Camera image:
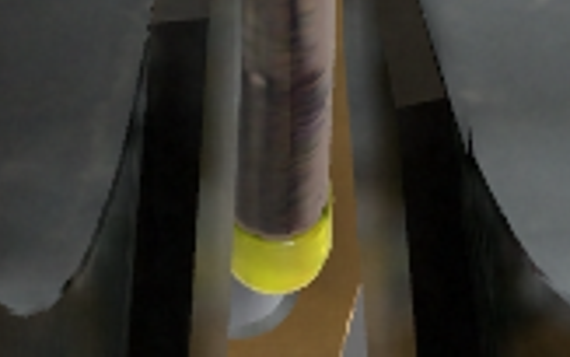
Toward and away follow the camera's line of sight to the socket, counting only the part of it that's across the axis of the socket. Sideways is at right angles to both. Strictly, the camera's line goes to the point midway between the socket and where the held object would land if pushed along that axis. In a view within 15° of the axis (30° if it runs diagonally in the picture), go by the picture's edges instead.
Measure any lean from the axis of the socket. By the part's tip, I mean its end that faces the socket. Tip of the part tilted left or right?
Right
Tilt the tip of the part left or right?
Left
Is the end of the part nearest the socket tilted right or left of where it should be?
right
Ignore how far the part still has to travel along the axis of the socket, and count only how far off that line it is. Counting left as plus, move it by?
3.2 mm
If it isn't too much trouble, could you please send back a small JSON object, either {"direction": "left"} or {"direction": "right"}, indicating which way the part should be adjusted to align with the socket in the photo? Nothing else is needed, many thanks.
{"direction": "left"}
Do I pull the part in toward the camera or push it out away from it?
Push it out away from the camera, 1.2 mm.
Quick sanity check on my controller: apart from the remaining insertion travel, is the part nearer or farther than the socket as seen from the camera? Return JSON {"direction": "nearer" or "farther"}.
{"direction": "nearer"}
